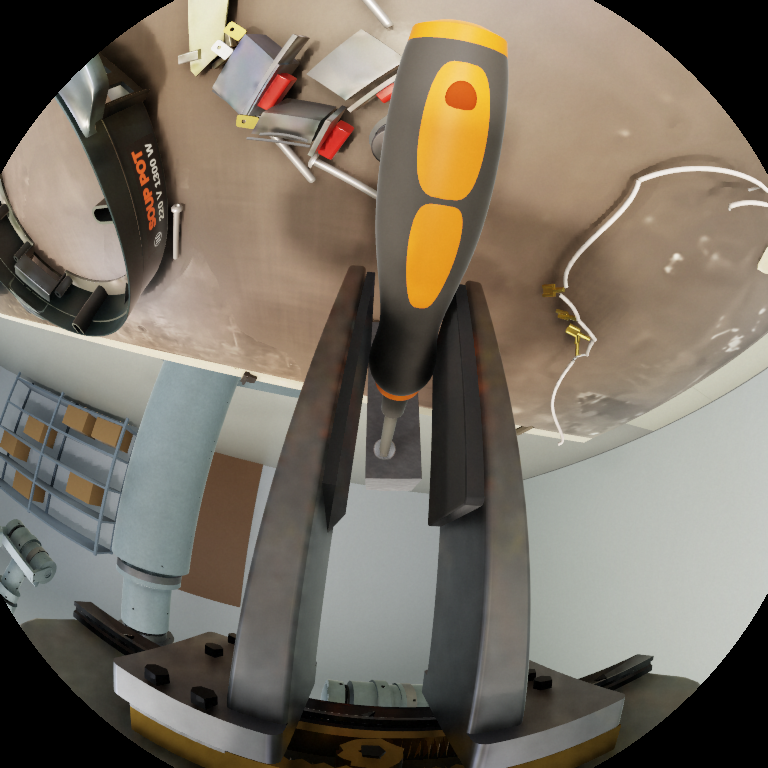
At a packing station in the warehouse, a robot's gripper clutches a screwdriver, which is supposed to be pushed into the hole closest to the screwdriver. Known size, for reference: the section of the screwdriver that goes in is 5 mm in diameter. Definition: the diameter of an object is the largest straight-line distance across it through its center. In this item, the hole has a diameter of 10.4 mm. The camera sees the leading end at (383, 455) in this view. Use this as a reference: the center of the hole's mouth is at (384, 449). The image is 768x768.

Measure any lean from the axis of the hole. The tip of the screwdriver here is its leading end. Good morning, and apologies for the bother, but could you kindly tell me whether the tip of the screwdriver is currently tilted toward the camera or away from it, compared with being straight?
Toward
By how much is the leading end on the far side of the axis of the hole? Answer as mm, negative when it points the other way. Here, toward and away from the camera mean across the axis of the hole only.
-4
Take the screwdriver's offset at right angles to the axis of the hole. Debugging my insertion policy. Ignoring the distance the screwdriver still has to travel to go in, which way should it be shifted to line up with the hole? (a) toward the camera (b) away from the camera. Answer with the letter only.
b
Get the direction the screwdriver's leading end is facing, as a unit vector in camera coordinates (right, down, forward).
[-0.08, 0.57, 0.82]
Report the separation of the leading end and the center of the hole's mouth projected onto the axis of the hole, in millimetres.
0
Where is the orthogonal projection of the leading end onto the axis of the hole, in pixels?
(384, 448)
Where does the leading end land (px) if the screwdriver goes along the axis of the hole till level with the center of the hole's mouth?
(383, 455)
